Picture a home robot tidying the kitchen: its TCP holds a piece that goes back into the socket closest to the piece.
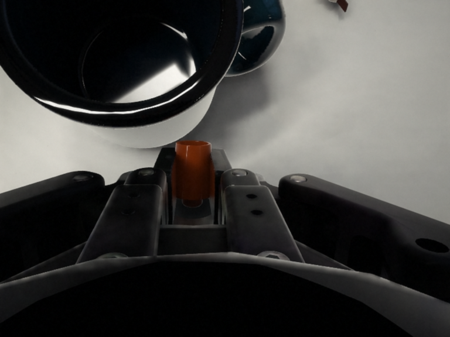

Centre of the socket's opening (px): (192, 206)
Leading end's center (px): (192, 205)
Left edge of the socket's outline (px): (168, 205)
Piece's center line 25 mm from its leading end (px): (193, 150)
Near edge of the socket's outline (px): (191, 218)
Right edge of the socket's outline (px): (215, 206)
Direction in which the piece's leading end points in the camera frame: [-0.04, 0.97, 0.22]
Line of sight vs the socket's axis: 60.5°
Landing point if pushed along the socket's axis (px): (192, 208)
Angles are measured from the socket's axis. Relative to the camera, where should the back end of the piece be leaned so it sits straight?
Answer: Toward the camera
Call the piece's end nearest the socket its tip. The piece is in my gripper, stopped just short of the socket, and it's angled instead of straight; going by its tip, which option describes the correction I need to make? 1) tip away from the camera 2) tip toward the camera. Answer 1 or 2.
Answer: 1
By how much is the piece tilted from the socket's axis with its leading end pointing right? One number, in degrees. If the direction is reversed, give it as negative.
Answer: 0.6
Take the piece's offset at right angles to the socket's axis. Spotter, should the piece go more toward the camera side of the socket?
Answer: No
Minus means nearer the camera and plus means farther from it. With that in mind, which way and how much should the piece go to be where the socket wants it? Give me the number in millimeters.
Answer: +2 mm
